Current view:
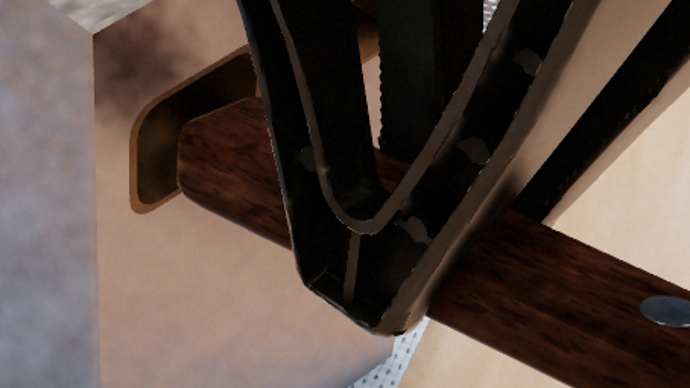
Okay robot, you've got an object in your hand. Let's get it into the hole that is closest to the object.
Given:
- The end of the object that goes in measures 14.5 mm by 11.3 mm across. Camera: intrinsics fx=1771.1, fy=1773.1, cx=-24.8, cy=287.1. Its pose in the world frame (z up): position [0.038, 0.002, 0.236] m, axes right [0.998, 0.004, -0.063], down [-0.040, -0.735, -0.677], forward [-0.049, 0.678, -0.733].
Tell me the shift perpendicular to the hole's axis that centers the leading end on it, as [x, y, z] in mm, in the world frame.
[1.6, 1.3, -2.5]
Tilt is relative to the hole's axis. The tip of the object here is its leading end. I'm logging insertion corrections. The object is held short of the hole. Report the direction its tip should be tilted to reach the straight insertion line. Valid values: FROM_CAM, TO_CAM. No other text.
TO_CAM
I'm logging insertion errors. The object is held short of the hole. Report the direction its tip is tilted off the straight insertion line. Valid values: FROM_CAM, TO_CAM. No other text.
FROM_CAM
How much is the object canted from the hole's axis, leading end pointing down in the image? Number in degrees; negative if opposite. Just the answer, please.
+9
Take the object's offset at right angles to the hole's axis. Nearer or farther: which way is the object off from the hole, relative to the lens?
Nearer
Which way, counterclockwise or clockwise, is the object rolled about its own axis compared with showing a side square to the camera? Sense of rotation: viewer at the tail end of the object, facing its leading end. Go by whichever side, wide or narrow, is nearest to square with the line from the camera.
Counterclockwise
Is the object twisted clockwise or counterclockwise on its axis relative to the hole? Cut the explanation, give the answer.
Clockwise
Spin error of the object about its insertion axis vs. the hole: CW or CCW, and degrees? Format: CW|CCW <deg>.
CW 12
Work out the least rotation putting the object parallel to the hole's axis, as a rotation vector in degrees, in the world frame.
[9, 7, -2]
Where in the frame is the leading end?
(213, 142)
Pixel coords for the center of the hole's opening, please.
(197, 129)
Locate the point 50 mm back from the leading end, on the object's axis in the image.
(554, 302)
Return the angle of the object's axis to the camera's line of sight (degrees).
51°
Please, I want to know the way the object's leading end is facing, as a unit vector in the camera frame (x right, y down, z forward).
[-0.62, -0.39, 0.68]
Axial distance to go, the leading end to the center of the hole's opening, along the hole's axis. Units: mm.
4.9 mm
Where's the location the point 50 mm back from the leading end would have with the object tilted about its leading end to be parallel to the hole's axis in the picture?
(533, 379)
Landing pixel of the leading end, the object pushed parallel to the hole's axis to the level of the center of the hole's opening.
(186, 122)
